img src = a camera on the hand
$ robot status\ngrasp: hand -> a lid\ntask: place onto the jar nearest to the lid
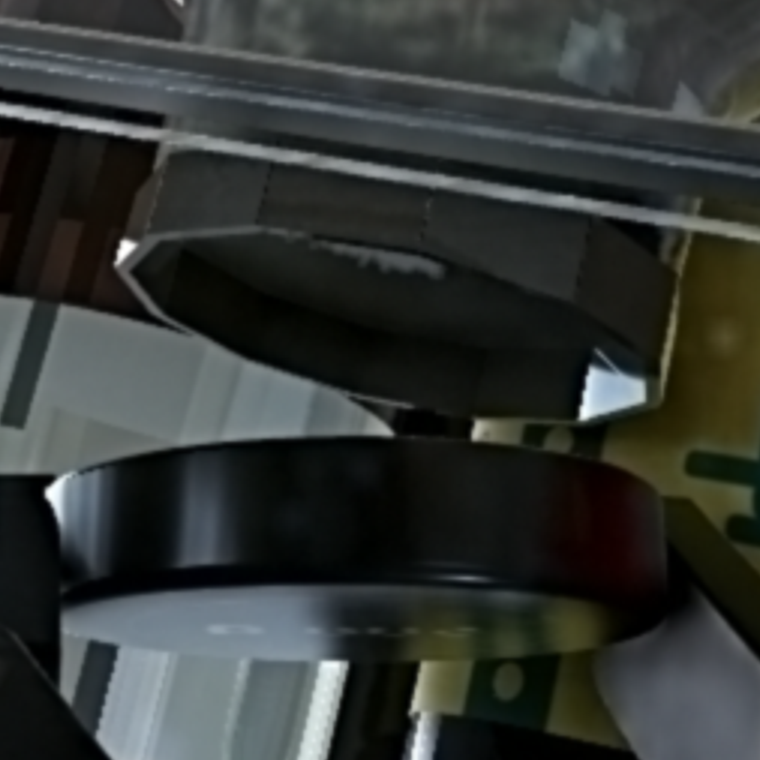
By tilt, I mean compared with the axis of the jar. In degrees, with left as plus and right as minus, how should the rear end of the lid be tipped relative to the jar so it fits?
+15°
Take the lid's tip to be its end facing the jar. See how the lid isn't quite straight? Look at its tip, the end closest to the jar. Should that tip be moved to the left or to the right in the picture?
Right
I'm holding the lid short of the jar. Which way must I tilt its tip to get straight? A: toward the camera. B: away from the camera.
A
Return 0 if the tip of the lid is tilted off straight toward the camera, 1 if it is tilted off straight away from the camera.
1
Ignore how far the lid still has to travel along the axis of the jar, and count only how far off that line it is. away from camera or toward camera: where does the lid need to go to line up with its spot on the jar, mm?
toward camera, 7.9 mm
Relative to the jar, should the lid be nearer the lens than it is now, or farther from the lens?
Nearer
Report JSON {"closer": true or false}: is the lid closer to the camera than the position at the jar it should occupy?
{"closer": false}
